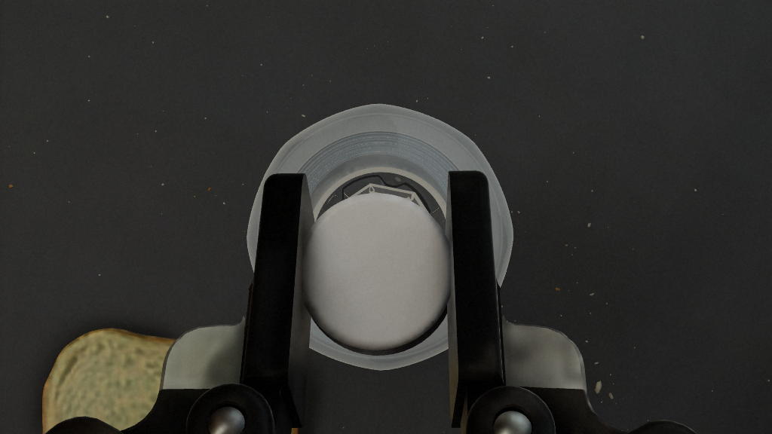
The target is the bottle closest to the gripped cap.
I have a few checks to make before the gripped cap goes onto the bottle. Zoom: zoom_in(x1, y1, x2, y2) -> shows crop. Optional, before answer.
zoom_in(180, 80, 490, 390)
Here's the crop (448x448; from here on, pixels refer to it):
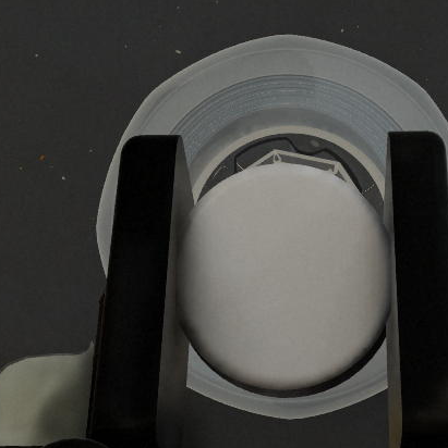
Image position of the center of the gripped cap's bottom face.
(286, 285)
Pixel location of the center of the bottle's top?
(291, 233)
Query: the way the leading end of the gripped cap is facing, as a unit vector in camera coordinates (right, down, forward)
[0.02, 0.15, 0.99]
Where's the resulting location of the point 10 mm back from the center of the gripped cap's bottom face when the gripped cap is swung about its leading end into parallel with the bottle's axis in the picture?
(286, 291)
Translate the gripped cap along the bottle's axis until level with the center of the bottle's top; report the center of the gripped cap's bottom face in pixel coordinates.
(286, 284)
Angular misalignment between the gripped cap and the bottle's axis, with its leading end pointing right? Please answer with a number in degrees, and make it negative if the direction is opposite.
1.8
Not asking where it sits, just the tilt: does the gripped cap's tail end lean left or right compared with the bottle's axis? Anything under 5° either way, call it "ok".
ok
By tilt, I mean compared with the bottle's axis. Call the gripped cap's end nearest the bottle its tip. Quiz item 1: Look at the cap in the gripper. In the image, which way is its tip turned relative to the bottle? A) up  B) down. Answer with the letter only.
B
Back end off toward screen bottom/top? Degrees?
Toward screen top, 8.1°
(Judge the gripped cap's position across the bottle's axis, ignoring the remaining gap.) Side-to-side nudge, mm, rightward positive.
0.6 mm
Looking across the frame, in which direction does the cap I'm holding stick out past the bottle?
To the left.
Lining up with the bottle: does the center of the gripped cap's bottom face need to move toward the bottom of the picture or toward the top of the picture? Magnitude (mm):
6.4 mm up
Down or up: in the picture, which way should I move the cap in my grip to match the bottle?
up
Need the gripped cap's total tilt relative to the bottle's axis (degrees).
8.3
